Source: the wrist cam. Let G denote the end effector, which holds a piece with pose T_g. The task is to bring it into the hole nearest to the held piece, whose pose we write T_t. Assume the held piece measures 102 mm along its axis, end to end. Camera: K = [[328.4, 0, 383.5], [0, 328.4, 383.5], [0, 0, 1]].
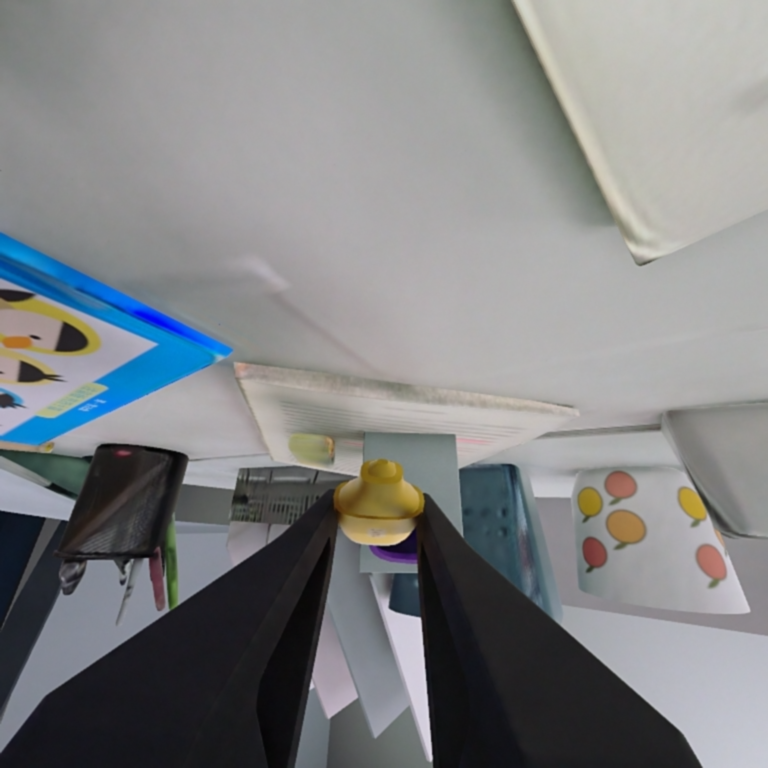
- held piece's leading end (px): (375,531)
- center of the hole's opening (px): (409,539)
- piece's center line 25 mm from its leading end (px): (376,523)
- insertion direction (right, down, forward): [-0.05, 0.38, 0.92]
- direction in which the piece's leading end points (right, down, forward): [-0.03, 0.52, 0.86]
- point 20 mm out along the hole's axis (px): (414,542)
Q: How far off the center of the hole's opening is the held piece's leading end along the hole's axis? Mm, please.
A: Can't tell exactly when looking along the axis: about 3 to 22 mm. A look from the side would settle it.
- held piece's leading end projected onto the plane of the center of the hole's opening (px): (375,530)
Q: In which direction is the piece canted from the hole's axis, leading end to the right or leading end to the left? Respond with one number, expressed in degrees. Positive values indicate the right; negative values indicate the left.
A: 1.0
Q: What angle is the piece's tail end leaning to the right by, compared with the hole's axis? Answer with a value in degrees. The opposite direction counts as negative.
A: -1.0
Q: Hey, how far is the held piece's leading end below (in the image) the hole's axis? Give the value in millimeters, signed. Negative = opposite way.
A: -3.8
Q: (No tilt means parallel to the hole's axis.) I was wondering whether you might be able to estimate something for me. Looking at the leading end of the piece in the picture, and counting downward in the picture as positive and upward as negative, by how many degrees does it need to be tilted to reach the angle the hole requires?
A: -8.9°
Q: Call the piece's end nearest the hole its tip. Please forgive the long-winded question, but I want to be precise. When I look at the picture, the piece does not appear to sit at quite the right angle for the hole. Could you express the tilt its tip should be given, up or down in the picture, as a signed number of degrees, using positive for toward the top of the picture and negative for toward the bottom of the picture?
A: +8.9°
